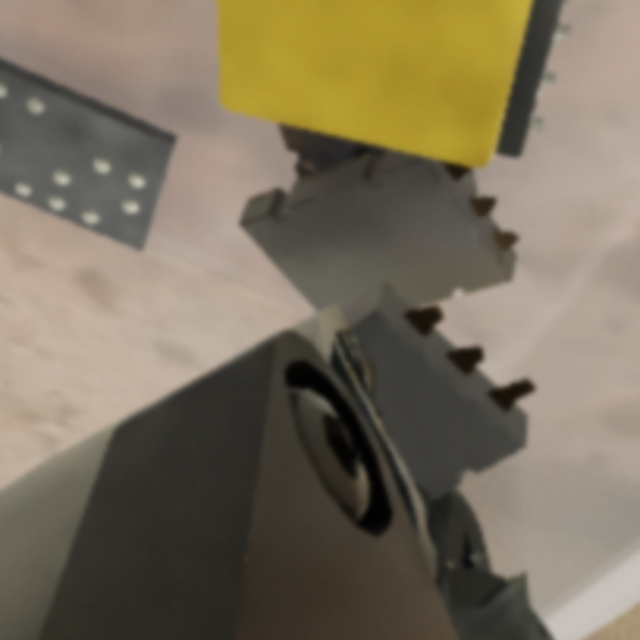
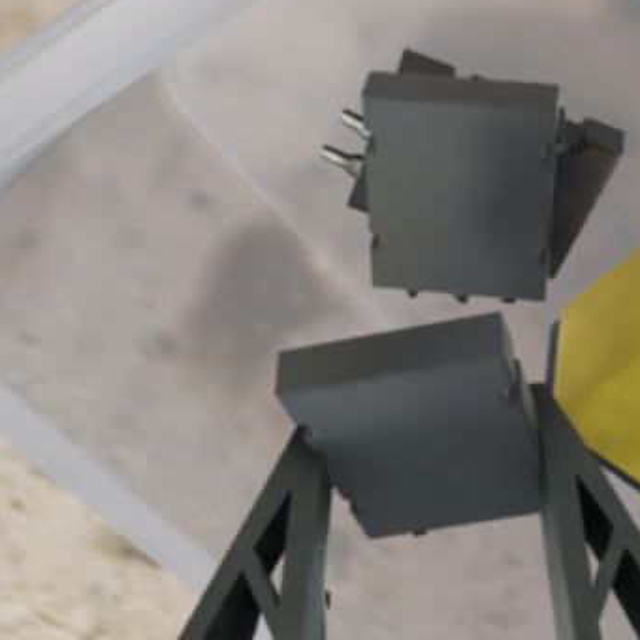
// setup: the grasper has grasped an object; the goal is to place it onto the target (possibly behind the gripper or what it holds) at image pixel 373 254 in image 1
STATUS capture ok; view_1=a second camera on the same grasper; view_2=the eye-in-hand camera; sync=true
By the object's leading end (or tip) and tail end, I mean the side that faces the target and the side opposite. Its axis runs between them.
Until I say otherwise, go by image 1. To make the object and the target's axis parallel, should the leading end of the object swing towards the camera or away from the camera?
Towards

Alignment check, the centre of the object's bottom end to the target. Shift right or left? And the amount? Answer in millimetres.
Left, 3.6 mm

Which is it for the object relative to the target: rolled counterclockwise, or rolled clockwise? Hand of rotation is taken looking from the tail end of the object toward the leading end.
Counterclockwise

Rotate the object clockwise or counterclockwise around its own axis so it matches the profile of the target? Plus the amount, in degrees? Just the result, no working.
Clockwise, 14°

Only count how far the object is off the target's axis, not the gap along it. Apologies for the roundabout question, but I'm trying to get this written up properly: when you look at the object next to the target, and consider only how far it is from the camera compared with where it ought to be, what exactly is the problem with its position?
It's too close to the camera

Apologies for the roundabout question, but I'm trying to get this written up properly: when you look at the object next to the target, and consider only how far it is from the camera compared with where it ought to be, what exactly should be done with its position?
Move it farther from the camera

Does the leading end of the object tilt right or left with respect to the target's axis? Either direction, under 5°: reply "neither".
neither
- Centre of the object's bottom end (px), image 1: x=362, y=412
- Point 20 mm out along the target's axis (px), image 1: x=331, y=391
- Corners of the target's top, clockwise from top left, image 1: x=235, y=225, x=424, y=156, x=512, y=284, x=332, y=333
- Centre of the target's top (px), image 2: x=458, y=205
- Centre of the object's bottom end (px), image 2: x=428, y=411
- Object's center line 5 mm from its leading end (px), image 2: x=429, y=458
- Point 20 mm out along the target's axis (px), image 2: x=429, y=334
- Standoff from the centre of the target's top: 24.5 mm
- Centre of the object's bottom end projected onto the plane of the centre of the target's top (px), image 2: x=462, y=246
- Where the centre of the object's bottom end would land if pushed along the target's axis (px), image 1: x=411, y=238
